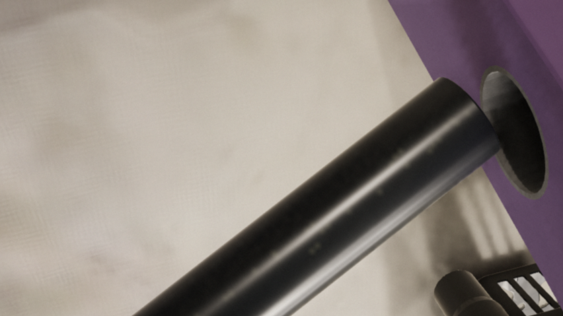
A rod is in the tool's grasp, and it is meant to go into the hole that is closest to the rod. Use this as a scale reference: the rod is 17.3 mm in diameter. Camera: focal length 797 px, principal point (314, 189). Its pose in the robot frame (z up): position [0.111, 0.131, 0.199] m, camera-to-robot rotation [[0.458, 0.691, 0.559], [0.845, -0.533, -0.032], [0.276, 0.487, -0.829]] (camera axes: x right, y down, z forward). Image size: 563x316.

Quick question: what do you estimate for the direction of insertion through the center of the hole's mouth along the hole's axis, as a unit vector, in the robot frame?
[0.27, 0.96, 0.00]
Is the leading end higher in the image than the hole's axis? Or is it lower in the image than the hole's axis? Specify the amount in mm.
6 mm higher
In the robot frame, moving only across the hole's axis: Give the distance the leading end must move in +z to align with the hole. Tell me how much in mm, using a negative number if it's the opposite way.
4
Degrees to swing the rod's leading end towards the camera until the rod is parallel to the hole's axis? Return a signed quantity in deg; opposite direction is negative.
-3
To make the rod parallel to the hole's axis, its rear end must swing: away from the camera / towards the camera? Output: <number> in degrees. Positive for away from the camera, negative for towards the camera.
-3
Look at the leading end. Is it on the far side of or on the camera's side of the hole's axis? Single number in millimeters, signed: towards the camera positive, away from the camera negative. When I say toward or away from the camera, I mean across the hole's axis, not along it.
-1
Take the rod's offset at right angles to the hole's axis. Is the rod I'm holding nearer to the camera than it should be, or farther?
It's farther than it should be.
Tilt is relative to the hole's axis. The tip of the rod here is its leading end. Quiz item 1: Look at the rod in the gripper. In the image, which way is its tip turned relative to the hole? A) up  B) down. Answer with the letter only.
A
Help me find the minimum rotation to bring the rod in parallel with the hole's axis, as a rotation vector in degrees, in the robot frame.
[8, -2, -17]
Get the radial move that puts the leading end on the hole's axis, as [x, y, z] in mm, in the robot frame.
[4.2, -1.2, 3.8]
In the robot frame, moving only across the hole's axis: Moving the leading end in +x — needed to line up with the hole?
Yes
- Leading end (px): (468, 114)
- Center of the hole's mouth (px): (512, 133)
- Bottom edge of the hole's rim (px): (532, 194)
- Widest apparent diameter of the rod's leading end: 95 px
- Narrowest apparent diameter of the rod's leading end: 26 px
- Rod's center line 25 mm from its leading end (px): (360, 199)
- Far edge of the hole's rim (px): (490, 139)
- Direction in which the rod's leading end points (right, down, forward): [0.79, -0.61, 0.07]
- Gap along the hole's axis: 6 mm
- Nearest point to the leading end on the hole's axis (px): (480, 144)
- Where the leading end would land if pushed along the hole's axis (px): (500, 103)
